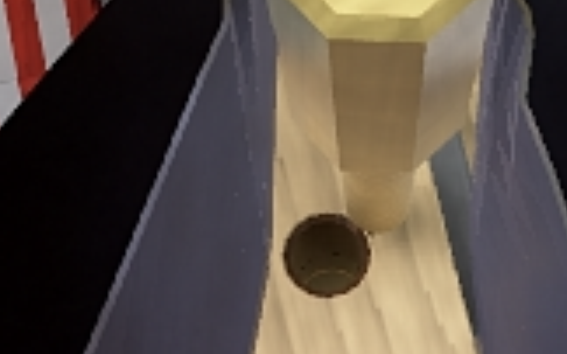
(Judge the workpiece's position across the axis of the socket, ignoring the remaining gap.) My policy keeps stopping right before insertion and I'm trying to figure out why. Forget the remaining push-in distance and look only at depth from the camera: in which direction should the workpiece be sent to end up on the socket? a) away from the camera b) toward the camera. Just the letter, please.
b
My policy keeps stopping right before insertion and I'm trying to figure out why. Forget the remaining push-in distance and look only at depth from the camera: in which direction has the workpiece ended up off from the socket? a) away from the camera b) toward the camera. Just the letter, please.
a
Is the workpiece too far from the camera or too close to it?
Too far from the camera, by 4.4 mm.
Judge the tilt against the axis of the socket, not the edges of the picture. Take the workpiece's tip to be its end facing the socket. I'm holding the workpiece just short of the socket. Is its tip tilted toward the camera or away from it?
Away from the camera.
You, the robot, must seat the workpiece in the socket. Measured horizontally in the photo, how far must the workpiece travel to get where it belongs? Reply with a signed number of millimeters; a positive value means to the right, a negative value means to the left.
-4.7 mm
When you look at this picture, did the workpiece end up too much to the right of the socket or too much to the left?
right
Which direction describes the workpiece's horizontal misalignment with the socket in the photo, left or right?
Right
